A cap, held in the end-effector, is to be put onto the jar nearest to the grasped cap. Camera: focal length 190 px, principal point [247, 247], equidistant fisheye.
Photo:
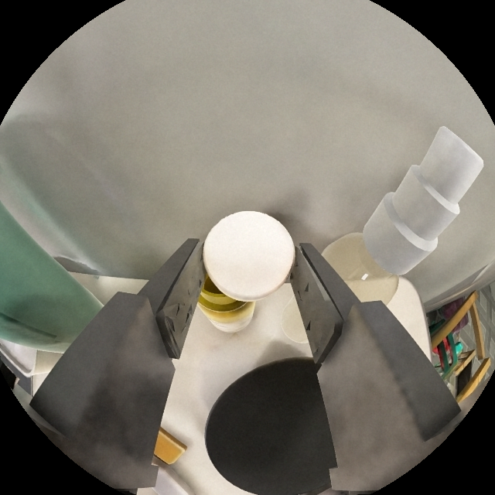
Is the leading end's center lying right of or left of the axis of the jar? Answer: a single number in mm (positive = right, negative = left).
+11.7
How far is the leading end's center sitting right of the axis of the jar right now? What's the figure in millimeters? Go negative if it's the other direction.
+11.7
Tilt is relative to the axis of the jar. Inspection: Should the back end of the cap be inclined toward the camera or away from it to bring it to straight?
The back end should be inclined 14° away from the camera.
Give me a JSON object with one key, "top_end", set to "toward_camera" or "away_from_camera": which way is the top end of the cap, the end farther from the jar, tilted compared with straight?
{"top_end": "toward_camera"}
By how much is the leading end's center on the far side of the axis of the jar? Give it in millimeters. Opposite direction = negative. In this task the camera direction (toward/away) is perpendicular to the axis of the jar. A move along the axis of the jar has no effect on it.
-1.8
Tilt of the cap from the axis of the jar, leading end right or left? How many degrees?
right, 2 deg
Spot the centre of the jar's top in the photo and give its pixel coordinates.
[220, 268]
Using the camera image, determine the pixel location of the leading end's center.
[248, 261]
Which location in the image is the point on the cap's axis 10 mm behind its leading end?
[249, 253]
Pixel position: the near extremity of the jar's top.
[222, 297]
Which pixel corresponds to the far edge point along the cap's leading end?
[244, 225]
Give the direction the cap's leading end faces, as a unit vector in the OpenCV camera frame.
[-0.02, 0.33, 0.94]
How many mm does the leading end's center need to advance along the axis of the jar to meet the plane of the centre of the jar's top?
7.3 mm
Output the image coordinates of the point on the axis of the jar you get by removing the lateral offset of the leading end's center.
[218, 260]
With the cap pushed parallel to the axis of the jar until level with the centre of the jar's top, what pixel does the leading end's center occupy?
[248, 269]
